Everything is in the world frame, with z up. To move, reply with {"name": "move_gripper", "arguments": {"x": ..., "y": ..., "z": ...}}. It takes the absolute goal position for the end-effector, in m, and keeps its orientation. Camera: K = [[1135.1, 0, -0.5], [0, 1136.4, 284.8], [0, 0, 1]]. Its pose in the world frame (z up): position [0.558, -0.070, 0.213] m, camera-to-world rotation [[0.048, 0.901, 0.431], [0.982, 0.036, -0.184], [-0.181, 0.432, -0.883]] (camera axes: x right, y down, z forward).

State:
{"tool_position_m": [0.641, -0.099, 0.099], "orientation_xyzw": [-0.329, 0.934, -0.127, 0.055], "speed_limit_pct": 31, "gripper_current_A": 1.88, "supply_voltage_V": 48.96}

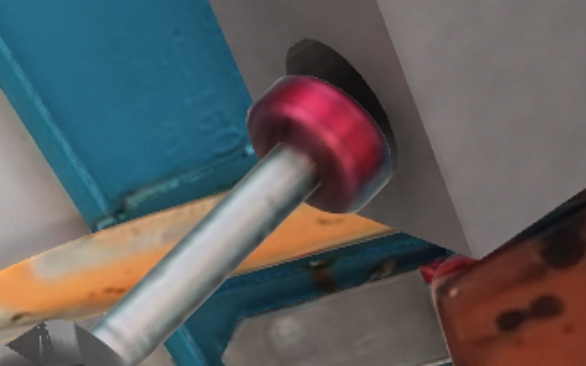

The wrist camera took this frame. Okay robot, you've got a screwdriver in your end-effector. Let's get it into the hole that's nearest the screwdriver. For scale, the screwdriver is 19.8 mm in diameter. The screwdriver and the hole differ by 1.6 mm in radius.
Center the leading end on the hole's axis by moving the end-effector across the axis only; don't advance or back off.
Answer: {"name": "move_gripper", "arguments": {"x": 0.642, "y": -0.101, "z": 0.095}}

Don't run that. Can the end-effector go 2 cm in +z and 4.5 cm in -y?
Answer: {"name": "move_gripper", "arguments": {"x": 0.641, "y": -0.144, "z": 0.119}}
